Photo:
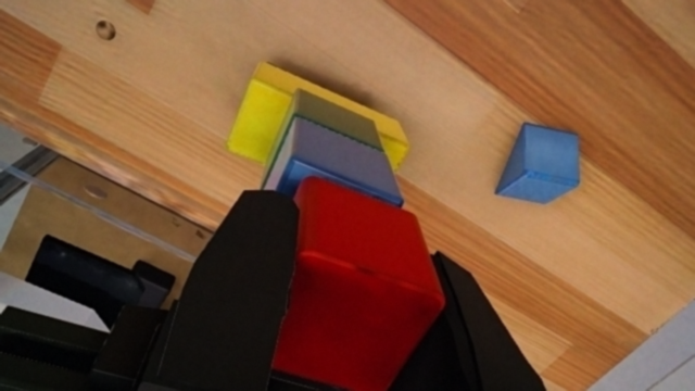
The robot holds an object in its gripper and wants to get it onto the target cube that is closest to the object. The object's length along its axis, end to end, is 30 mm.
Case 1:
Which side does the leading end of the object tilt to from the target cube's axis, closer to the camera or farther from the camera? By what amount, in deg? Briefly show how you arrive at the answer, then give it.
Leading end at (339, 242)
20 mm back along its center line: (343, 297)
If it were straight, that would be at (344, 295)
The difference has a component of 1.5 px farther from the camera
At about 3.93 px/mm, that's 1.5 / 3.93 = 0.4 mm
Its back end leans asin(0.4 / 20) = 1° that way, so its leading end points closer to the camera
So: 1° closer
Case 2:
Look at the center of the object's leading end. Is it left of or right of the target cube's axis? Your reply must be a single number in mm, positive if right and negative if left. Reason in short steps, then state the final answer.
Leading end at (339, 242), target cube at (325, 229)
Gap along the axis ≈ 0.4 mm
Pushed straight on, it lands at (339, 241)
Its miss has a component of 14.0 px right
Scale that way ≈ 4.18 px/mm
Offset = 14.0 / 4.18 = 3.3 mm
So: 3.3
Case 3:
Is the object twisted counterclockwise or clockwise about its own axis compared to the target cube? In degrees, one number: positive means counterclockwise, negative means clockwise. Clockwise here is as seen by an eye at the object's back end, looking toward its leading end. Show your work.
Across its leading end, its midline runs from (281, 222) to (394, 261)
Matched to the target cube, that would run from (282, 221) to (394, 262)
So it's rolled about 1° counterclockwise
So: 1
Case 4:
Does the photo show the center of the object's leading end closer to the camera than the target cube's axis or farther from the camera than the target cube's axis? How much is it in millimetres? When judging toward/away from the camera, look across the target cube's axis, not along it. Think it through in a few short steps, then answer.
Leading end at (339, 242), target cube at (325, 229)
Gap along the axis ≈ 0.4 mm
Pushed straight on, it lands at (339, 241)
Its miss has a component of 12.8 px farther from the camera
Scale that way ≈ 3.58 px/mm
Offset = 12.8 / 3.58 = 3.6 mm
So: 3.6 mm farther
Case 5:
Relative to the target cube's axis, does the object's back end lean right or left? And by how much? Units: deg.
0°
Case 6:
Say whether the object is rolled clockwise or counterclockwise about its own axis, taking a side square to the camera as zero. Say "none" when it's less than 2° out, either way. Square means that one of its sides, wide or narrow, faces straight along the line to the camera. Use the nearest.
clockwise
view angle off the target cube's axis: 31°
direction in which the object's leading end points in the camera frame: [-0.05, -0.47, 0.88]
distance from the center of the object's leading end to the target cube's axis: 4.9 mm
